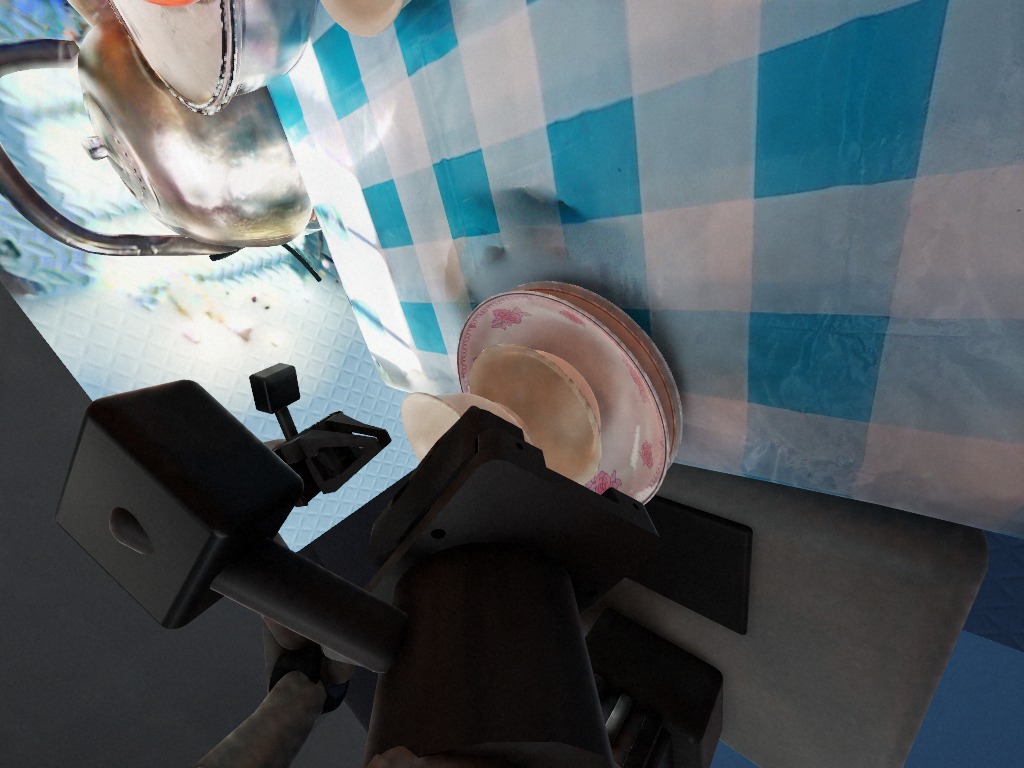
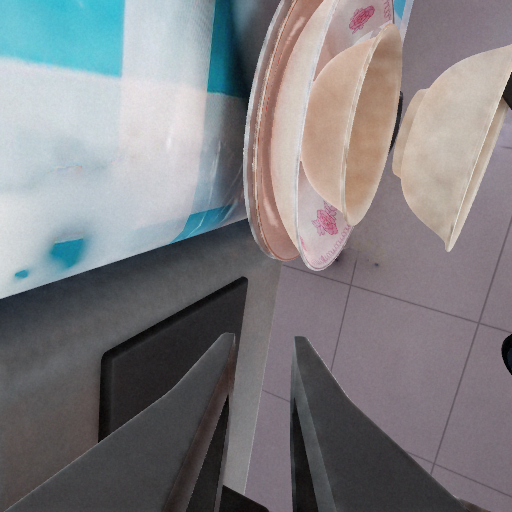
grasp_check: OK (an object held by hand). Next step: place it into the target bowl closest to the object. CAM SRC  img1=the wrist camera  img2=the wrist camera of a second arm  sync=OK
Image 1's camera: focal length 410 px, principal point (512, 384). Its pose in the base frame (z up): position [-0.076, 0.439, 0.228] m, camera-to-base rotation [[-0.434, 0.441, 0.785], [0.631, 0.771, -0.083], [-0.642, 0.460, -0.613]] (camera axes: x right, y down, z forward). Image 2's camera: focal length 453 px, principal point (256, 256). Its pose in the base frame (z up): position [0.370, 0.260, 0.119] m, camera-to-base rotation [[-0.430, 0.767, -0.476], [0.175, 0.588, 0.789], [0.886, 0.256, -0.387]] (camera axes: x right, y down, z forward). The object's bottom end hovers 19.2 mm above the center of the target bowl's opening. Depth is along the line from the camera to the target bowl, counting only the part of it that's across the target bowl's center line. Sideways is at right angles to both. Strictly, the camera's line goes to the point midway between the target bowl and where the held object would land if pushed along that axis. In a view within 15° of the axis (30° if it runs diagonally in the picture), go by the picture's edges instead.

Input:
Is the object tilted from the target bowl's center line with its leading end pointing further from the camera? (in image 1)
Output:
no
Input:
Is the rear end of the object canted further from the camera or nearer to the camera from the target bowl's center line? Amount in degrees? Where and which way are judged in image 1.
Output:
5° further
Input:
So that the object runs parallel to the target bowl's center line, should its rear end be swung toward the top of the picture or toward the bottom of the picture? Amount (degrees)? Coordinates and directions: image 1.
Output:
1° up
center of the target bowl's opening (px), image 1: (528, 419)
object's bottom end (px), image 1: (508, 432)
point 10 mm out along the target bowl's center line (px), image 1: (519, 427)
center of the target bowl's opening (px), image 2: (375, 130)
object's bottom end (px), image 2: (408, 133)
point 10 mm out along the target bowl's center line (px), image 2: (392, 132)
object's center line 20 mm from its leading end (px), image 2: (443, 141)
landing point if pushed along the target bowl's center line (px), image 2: (375, 128)
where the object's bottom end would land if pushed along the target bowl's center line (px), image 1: (526, 418)
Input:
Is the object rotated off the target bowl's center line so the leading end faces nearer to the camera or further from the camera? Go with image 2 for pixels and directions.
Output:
further
